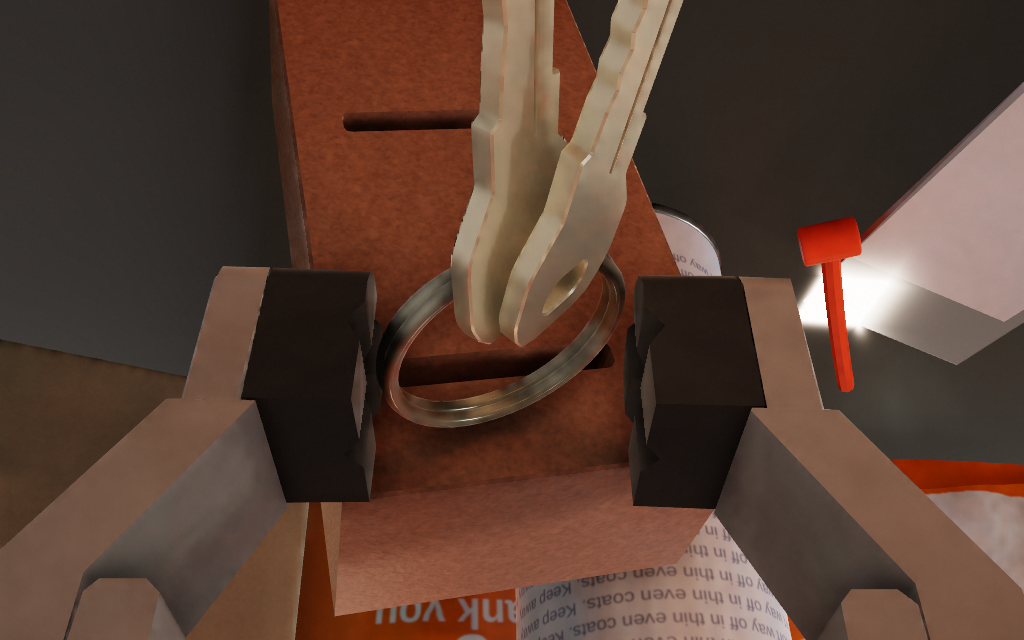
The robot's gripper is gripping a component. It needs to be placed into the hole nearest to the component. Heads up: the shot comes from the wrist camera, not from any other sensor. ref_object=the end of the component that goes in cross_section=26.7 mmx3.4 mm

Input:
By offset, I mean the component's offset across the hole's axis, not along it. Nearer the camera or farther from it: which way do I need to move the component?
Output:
Farther from it.
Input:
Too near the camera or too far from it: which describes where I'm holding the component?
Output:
Too near the camera.
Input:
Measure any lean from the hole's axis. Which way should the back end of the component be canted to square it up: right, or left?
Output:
It should be canted right.
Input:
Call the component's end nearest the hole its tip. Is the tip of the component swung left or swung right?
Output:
It's swung right.
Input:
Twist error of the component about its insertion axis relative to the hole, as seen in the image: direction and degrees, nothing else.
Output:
counterclockwise 11.8°
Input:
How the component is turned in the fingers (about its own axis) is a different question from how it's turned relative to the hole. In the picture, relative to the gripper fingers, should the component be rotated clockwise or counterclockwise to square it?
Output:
It should be rotated clockwise.
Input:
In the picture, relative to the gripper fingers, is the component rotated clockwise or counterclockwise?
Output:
It's rotated counterclockwise.
